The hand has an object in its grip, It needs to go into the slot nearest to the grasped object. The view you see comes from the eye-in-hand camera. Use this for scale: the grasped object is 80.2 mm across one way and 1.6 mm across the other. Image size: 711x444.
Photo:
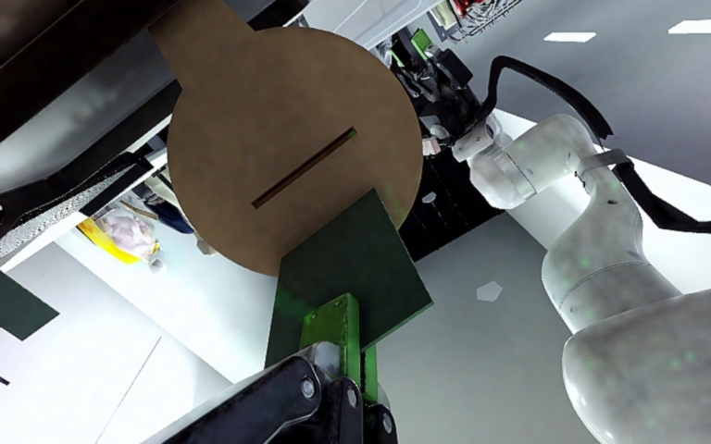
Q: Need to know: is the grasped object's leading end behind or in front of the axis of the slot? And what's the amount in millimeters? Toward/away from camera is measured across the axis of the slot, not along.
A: Behind, 37.9 mm
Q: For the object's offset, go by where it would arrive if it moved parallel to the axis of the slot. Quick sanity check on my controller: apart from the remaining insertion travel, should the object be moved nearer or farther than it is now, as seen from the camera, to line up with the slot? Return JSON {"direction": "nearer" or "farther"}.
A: {"direction": "nearer"}
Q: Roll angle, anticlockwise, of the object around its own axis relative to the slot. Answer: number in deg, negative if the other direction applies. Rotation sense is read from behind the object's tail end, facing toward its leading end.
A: 3
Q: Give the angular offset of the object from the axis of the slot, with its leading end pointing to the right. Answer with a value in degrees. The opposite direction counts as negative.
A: 5
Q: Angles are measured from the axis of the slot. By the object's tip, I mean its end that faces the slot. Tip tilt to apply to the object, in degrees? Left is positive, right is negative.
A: +5°
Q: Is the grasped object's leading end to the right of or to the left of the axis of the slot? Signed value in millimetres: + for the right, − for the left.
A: 4.7
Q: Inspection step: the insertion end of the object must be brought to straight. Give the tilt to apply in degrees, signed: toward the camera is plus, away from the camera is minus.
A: -3°
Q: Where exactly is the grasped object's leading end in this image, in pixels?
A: [327, 224]
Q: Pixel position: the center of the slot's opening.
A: [303, 168]
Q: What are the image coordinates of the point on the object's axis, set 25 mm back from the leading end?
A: [328, 241]
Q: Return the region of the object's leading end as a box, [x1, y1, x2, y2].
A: [281, 187, 375, 259]
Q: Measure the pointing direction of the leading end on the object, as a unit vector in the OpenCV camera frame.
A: [-0.11, -0.41, 0.91]
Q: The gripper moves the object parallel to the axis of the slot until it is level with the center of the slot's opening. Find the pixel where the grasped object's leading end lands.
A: [325, 218]
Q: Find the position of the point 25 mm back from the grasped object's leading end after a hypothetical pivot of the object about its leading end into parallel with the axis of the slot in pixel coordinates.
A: [331, 238]
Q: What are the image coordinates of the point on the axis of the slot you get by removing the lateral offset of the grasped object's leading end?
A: [304, 172]
